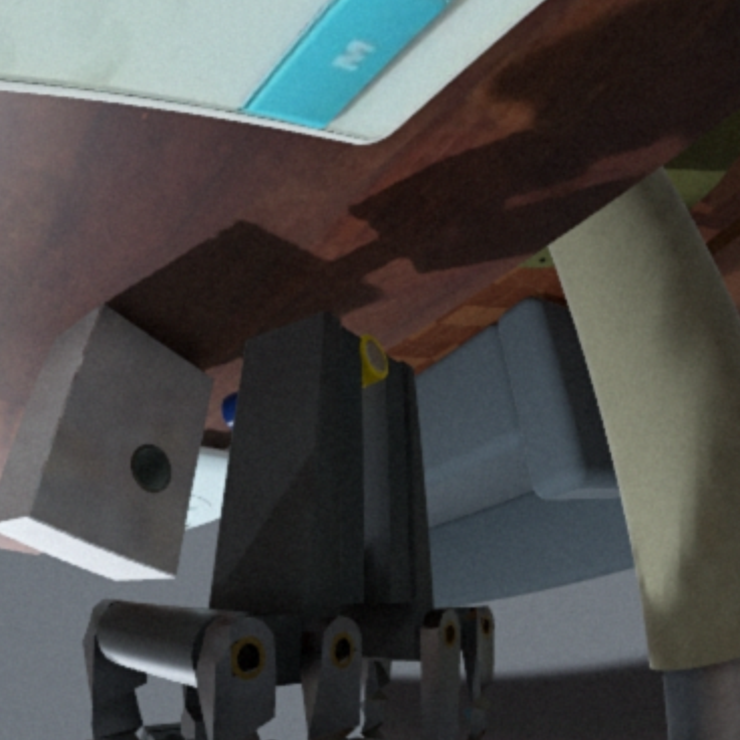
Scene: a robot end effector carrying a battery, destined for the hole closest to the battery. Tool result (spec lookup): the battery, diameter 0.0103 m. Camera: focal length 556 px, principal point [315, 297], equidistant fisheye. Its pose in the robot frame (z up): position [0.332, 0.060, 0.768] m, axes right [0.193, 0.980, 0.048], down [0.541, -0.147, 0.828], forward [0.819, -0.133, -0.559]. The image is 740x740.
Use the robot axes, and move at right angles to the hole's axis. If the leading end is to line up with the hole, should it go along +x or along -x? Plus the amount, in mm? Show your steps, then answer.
Move toward the bottom of the picture ≈ 6.5 mm, along [0.43, 0.23, 0.87]
Move to the far side ≈ -8.3 mm, along [0.77, 0.41, -0.49]
x: 6.5 × 0.43 + -8.3 × 0.77 = -3.6 mm
Answer: 3.6 mm -x
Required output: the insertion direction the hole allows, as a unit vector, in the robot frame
[0.47, -0.88, 0.00]
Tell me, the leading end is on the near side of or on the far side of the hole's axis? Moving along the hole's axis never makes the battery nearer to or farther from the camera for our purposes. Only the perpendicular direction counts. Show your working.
Leading end at [231, 415], hole at [151, 468]
Gap along the axis ≈ 28.4 mm
Pushed straight in, it lands at [165, 439]
Its miss has a component of 22.4 px to the far side
Scale that way ≈ 2.71 px/mm
Offset = 22.4 / 2.71 = 8.3 mm
Answer: far side
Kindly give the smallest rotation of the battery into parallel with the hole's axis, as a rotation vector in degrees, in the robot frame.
[1, 1, 1]
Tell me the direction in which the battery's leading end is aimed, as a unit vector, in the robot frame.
[0.46, -0.89, 0.02]
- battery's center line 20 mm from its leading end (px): [290, 391]
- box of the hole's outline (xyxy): [134, 448, 167, 488]
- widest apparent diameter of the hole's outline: 41 px
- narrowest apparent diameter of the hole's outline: 32 px
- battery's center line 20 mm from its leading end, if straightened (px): [289, 393]
